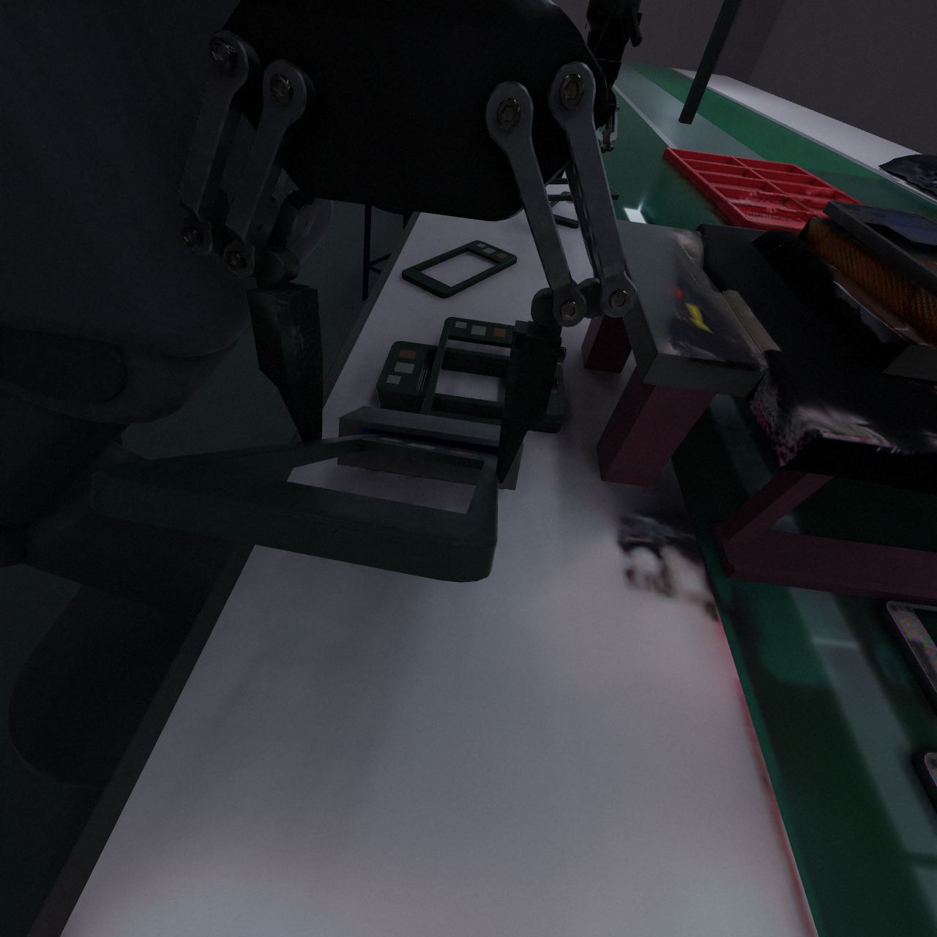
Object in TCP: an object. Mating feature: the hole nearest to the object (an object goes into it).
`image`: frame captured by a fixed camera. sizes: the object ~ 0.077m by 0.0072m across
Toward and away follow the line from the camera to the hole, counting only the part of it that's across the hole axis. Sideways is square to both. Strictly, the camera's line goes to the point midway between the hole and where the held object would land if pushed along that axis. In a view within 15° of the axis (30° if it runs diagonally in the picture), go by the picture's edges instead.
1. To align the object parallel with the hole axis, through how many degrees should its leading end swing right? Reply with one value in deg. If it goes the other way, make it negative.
-6
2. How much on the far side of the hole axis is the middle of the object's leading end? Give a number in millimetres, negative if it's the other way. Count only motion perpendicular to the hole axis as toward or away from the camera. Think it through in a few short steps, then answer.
Leading end at (432,450), hole at (433,444)
Gap along the axis ≈ 5.5 mm
Pushed straight in, it lands at (433,448)
Its miss has a component of 2.9 px away from the camera
Scale that way ≈ 1.63 px/mm
Offset = 2.9 / 1.63 = 1.8 mm
So: +1.8
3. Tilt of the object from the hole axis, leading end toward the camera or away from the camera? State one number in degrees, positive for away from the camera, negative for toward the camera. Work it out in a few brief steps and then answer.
Leading end at (432,450)
50 mm back along its center line: (414,459)
If it were straight, that would be at (418,476)
The difference has a component of 13.0 px toward the camera
At about 2.06 px/mm, that's 13.0 / 2.06 = 6.3 mm
Its tail end leans asin(6.3 / 50) = 7° that way, so its leading end points away from the camera
So: +7
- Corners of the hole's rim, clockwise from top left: (368,428), (499,447), (497,460), (368,441)
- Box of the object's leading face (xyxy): [373, 434, 492, 466]
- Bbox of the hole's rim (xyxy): [368, 428, 499, 460]
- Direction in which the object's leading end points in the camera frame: [0.08, -0.13, 0.99]
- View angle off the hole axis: 15 deg
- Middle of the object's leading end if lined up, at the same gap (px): (432,446)
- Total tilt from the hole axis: 10 deg
